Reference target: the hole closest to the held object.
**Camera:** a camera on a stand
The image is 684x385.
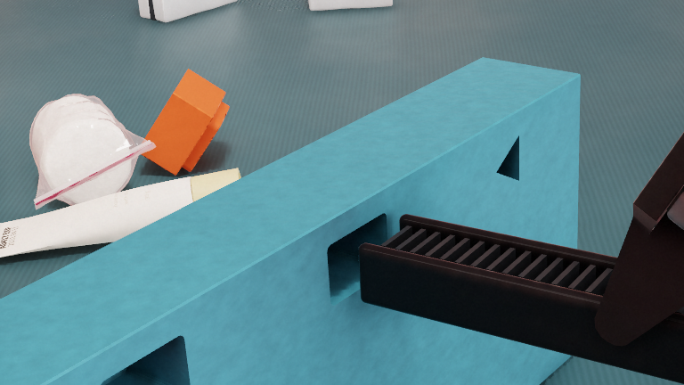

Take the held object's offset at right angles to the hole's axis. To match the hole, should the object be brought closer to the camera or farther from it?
Closer
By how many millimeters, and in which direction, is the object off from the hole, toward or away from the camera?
2.4 mm away from the camera
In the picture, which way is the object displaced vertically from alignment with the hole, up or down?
Up
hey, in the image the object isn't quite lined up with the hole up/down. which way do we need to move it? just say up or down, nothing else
down
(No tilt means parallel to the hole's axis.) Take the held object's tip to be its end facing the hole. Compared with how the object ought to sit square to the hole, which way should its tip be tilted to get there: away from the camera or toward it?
Away from the camera
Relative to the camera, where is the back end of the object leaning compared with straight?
Away from the camera
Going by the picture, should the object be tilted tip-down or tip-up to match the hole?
tip-up
